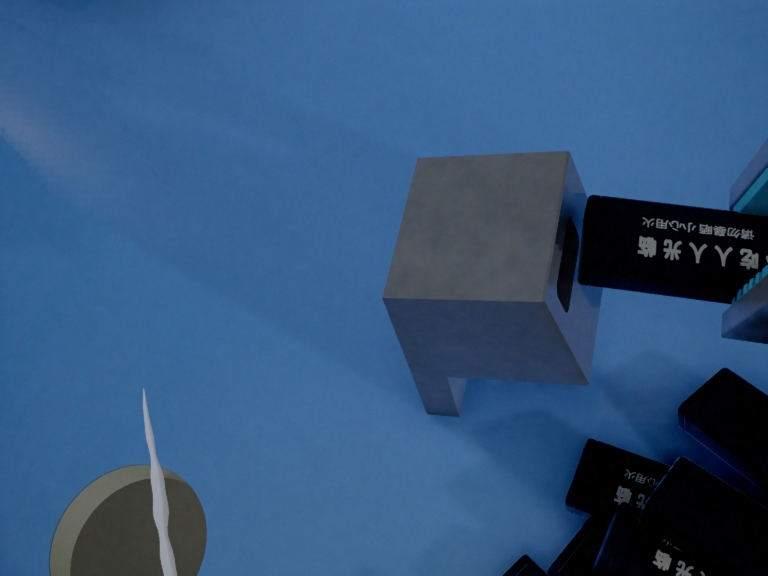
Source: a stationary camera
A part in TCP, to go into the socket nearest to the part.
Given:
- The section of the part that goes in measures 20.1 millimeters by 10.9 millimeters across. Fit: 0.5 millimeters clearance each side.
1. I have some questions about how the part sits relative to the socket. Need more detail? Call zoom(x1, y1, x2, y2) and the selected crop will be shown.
zoom(480, 110, 760, 390)
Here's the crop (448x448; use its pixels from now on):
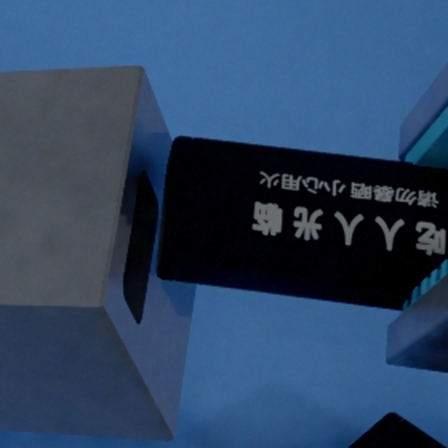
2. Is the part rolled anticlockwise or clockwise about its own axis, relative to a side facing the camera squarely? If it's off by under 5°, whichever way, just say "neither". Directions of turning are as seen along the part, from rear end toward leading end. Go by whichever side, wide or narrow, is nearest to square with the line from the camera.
Clockwise
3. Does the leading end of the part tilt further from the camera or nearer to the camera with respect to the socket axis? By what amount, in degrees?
18.0° nearer
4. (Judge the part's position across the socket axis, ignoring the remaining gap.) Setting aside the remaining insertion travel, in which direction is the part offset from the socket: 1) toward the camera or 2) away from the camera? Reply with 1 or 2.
2
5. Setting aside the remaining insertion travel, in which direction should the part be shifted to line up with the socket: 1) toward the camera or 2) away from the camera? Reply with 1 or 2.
1
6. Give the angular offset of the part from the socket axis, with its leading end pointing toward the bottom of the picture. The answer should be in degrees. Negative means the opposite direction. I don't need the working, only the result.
-7.3
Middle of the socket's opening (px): (141, 247)
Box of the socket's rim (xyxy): [120, 162, 160, 330]
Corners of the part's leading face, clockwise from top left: (174, 127), (162, 249), (153, 284), (165, 166)
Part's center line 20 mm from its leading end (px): (305, 223)
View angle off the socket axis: 74.7°
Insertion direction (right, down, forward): [-0.90, -0.02, 0.44]
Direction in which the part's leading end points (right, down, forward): [-0.98, -0.13, 0.14]
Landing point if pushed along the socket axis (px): (145, 206)
